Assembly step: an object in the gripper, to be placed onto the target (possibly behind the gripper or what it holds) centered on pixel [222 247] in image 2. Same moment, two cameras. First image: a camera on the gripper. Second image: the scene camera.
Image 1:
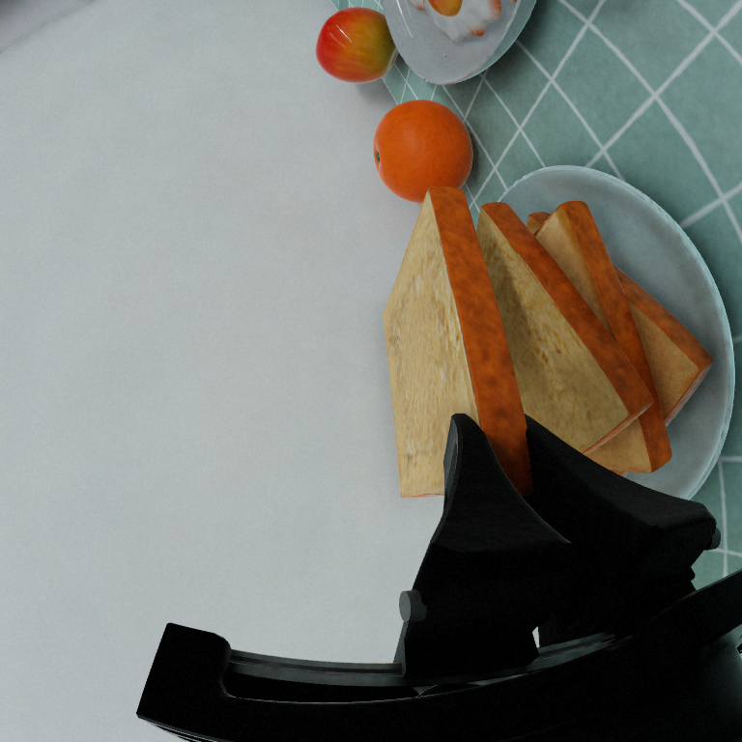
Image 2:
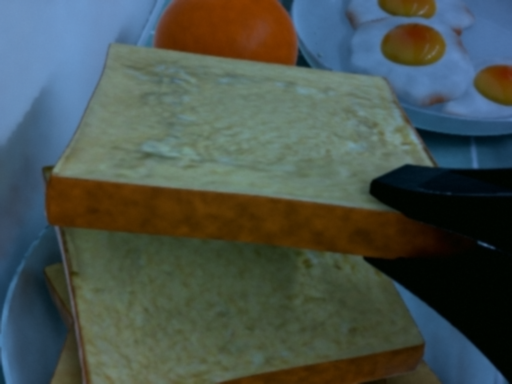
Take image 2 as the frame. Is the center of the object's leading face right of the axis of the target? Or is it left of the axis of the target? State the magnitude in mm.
Right, 7.6 mm
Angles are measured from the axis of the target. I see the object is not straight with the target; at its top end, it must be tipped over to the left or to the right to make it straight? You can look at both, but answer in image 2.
It must be tipped to the left.
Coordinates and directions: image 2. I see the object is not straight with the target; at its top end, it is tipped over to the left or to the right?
It is tipped to the right.
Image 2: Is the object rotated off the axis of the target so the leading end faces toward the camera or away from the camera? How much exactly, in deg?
Toward, 14°
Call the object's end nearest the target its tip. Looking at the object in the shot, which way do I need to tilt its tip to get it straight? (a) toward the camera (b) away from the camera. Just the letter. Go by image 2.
b
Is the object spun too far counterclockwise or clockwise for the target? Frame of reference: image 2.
Clockwise
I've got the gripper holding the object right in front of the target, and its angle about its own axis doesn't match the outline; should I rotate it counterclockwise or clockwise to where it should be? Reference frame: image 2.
Rotate it 15° counterclockwise.
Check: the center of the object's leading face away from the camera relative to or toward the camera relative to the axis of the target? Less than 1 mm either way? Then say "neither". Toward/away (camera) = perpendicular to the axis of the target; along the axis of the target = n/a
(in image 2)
Away
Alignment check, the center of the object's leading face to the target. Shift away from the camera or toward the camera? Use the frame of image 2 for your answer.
Toward
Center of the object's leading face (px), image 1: [447, 367]
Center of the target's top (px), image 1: [510, 369]
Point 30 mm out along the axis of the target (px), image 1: [458, 387]
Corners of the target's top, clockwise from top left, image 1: [480, 205], [638, 414], [521, 499], [446, 348]
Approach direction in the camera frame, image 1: [0.95, -0.28, 0.16]
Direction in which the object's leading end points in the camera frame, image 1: [0.99, -0.04, 0.16]
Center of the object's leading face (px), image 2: [253, 157]
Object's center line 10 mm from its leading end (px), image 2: [258, 130]
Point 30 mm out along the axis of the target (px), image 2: [227, 184]
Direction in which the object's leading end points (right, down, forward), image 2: [-0.15, 0.87, 0.47]
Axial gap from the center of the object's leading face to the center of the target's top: 34.9 mm
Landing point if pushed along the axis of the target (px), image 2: [245, 231]
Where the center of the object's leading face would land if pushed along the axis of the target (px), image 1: [510, 347]
